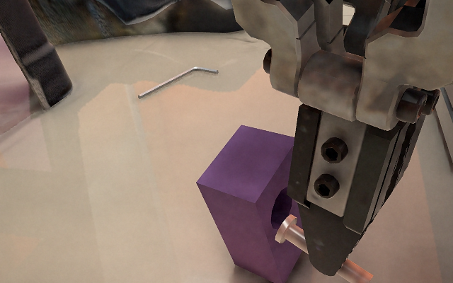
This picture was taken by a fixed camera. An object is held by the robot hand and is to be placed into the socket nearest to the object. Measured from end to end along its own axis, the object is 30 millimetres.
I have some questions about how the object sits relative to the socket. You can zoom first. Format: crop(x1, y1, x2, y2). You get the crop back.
crop(170, 53, 400, 283)
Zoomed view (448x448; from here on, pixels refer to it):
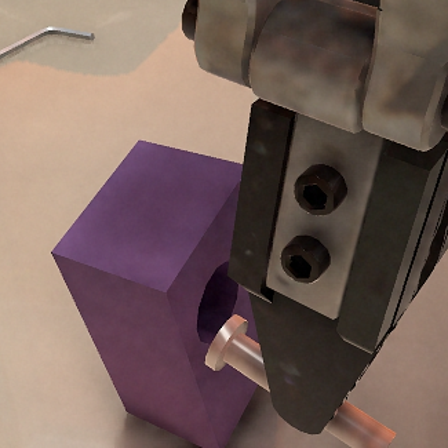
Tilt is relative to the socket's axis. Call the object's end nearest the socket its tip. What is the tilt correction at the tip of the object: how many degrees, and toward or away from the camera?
8° away from the camera
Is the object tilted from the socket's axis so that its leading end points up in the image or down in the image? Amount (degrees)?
up, 13 deg
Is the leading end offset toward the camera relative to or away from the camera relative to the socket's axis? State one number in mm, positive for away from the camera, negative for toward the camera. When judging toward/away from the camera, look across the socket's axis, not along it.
-8.0
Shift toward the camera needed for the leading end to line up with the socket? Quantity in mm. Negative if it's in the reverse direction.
-8.0
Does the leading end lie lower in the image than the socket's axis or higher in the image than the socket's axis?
lower
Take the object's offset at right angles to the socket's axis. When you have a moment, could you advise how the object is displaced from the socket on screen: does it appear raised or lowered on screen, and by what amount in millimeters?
Lowered, 5.8 mm
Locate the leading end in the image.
(221, 339)
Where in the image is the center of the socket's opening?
(218, 302)
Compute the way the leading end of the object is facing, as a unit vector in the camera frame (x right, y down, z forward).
[-0.77, -0.46, 0.44]
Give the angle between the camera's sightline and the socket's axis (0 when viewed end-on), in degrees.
67 deg
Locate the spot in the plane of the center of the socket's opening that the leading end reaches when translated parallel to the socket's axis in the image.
(190, 327)
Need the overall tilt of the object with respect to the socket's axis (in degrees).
16 deg
